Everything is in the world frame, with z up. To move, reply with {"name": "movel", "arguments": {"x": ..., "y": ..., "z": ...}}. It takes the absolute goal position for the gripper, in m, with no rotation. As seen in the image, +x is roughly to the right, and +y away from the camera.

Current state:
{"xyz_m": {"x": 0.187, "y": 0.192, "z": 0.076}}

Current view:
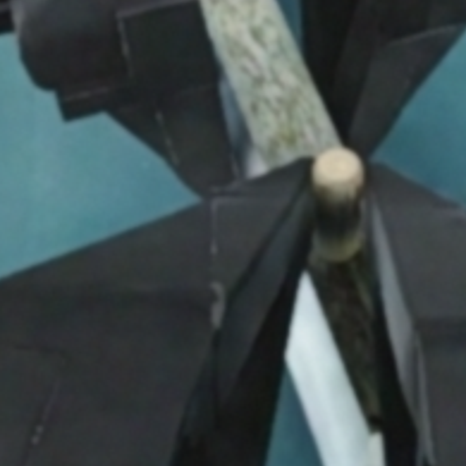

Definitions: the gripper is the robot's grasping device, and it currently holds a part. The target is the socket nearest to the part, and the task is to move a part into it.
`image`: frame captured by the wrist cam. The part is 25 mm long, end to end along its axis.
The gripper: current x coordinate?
0.187
